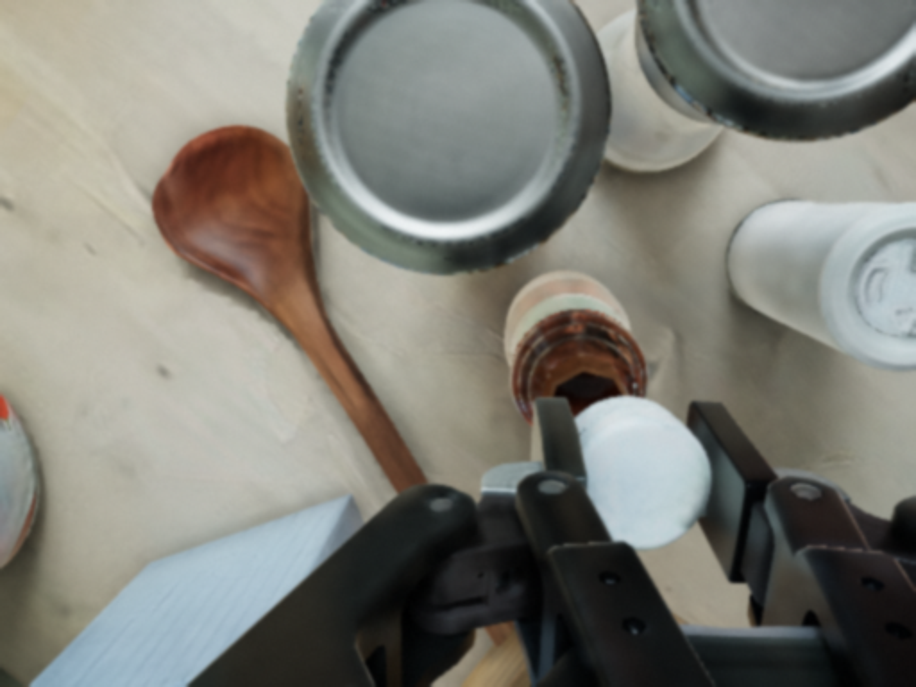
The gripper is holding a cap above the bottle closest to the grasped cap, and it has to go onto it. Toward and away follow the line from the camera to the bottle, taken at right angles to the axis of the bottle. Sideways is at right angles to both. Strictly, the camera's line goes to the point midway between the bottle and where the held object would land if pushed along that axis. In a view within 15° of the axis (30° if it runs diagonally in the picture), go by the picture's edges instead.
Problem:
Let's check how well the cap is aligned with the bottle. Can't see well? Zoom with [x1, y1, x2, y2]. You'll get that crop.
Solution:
[490, 310, 730, 550]
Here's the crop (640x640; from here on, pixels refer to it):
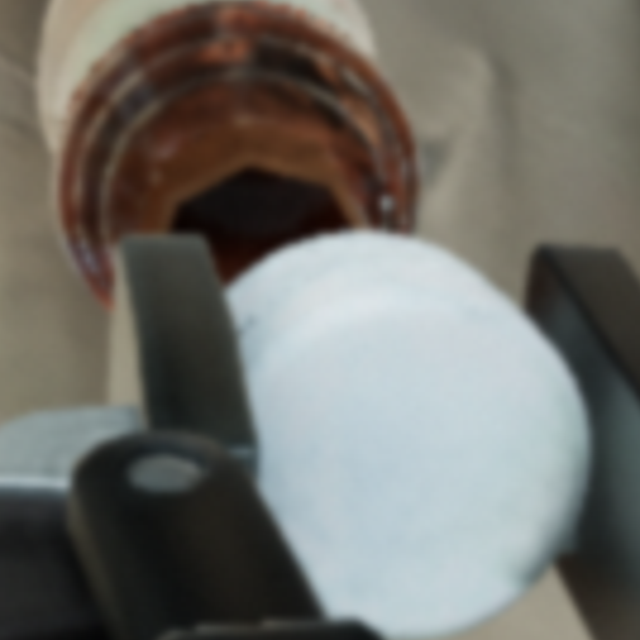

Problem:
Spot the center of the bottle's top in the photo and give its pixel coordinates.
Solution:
x=261, y=268

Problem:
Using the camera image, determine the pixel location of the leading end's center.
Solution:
x=355, y=403

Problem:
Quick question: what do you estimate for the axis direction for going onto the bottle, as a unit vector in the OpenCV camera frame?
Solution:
[0.08, -0.19, 0.98]

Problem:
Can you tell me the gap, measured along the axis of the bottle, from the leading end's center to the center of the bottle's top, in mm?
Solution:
36 mm

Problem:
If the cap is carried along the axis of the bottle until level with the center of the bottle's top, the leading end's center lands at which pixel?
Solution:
x=310, y=284

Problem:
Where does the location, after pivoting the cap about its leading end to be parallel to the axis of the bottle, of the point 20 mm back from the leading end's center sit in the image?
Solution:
x=390, y=493

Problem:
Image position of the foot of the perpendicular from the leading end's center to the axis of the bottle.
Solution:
x=297, y=384

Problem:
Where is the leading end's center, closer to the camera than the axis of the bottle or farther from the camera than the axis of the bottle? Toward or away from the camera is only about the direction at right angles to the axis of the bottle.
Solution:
Farther

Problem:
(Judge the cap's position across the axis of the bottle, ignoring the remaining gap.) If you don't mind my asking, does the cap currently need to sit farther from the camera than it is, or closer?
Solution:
closer

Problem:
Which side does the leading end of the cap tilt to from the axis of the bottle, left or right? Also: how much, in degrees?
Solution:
Left, 5°

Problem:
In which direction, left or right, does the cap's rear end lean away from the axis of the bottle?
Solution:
Right

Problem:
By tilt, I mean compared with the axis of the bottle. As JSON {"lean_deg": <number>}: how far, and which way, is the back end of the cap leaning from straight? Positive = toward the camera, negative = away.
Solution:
{"lean_deg": 2}

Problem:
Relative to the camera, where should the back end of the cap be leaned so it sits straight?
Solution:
Away from the camera
